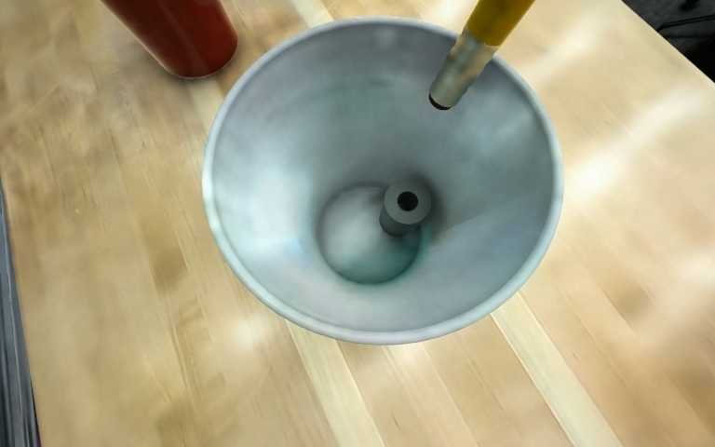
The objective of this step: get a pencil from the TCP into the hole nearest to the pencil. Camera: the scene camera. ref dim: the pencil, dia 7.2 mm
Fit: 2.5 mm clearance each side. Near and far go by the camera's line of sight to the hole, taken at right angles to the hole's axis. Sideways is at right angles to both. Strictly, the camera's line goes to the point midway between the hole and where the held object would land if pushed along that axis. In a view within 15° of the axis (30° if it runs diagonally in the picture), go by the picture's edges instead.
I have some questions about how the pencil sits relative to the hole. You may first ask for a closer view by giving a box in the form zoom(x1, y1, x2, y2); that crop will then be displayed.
zoom(230, 0, 550, 320)
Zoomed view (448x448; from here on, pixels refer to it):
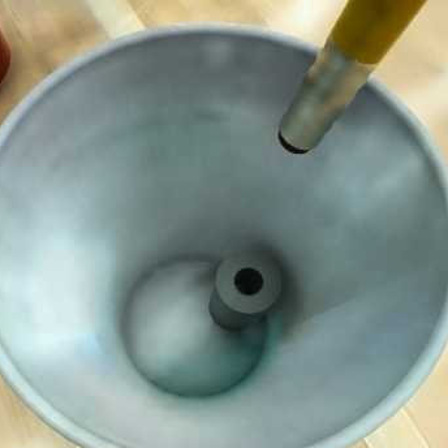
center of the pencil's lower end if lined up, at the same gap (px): (339, 121)

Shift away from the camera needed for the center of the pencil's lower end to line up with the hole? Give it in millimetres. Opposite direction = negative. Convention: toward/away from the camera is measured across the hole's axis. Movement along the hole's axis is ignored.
+7.0

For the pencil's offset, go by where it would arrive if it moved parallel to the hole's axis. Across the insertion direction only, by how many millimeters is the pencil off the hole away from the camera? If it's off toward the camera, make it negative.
-7.0 mm
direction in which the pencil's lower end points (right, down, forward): [-0.18, 0.29, 0.94]

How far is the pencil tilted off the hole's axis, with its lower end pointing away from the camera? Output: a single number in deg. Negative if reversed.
-9.1
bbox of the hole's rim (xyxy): [234, 267, 263, 295]
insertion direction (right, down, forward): [0.03, 0.23, 0.97]
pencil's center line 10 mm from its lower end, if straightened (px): (317, 85)
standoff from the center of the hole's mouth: 81.8 mm
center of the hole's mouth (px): (248, 281)
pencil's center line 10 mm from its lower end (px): (332, 82)
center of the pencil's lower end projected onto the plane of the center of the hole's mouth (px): (229, 290)
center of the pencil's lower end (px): (293, 141)

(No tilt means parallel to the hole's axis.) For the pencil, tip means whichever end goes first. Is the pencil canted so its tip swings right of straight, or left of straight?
Left
